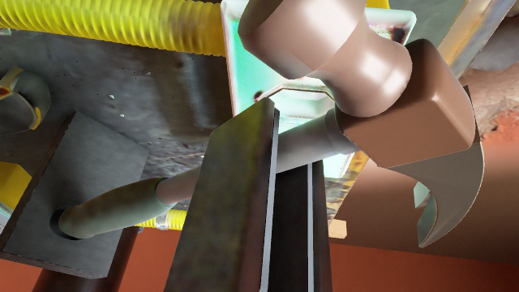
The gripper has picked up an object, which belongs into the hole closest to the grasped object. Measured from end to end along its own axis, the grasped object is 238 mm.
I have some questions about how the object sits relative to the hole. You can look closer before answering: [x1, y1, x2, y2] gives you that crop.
[10, 142, 160, 292]
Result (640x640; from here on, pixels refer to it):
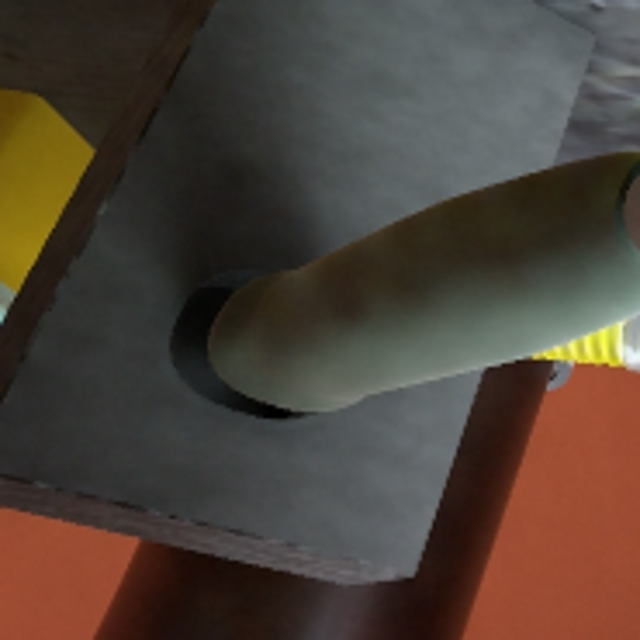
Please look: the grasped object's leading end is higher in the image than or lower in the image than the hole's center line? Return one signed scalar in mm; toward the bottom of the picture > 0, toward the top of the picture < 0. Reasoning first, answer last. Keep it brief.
Leading end at [293, 345], hole at [267, 344]
Gap along the axis ≈ 8.9 mm
Pushed straight in, it lands at [269, 353]
Its miss has a component of 9.2 px toward the bottom of the picture
Scale that way ≈ 5.99 px/mm
Offset = 9.2 / 5.99 = 1.5 mm
Answer: 1.5
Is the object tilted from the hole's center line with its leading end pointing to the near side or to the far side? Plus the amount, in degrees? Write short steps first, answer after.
Leading end at [293, 345]
50 mm back along its center line: [408, 307]
If it were straight, that would be at [448, 289]
The difference has a component of 42.6 px to the near side
At about 7.07 px/mm, that's 42.6 / 7.07 = 6.0 mm
Its back end leans asin(6.0 / 50) = 7° that way, so its leading end points to the far side
Answer: Far side, 7°
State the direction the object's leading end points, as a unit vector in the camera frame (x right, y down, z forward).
[-0.70, 0.27, 0.66]
